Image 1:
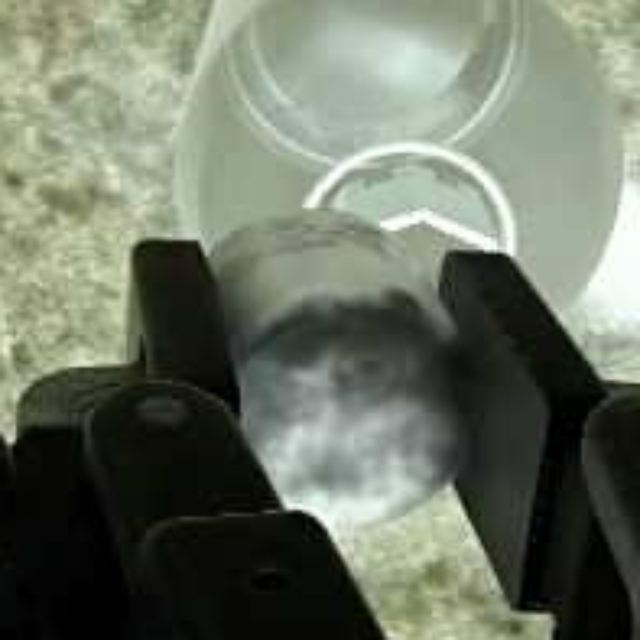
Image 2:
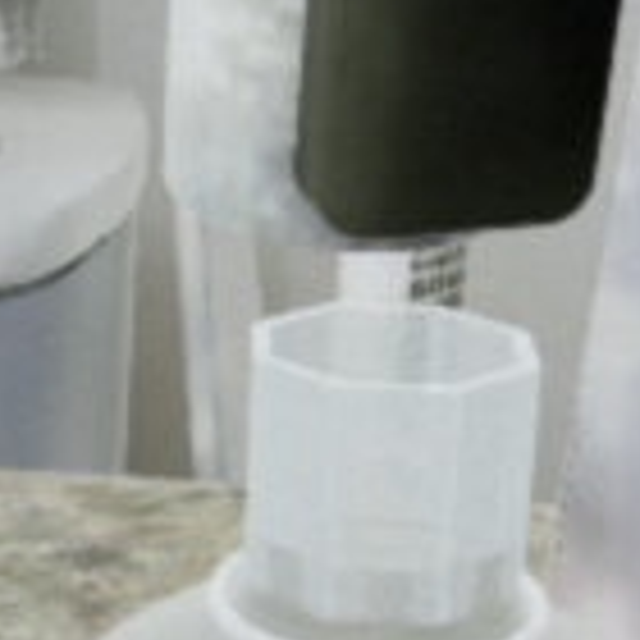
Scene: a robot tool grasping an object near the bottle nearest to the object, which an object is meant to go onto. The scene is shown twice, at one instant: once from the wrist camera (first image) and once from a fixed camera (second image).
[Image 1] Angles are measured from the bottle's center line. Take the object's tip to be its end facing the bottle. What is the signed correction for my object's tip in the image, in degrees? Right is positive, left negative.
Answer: 9°

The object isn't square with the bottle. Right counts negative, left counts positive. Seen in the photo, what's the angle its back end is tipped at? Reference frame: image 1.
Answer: -9°

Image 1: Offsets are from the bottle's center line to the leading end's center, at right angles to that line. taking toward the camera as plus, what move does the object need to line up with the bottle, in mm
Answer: -1.9 mm

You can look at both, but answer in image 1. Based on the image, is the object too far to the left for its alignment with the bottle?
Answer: Yes

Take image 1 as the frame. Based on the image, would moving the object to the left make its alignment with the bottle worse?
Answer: Yes

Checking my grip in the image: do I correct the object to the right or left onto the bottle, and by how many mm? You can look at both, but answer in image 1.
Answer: Right, 12.3 mm

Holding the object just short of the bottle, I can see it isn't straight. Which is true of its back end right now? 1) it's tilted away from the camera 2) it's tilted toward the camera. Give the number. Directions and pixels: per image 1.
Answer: 1

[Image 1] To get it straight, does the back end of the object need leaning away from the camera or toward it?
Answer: Toward the camera
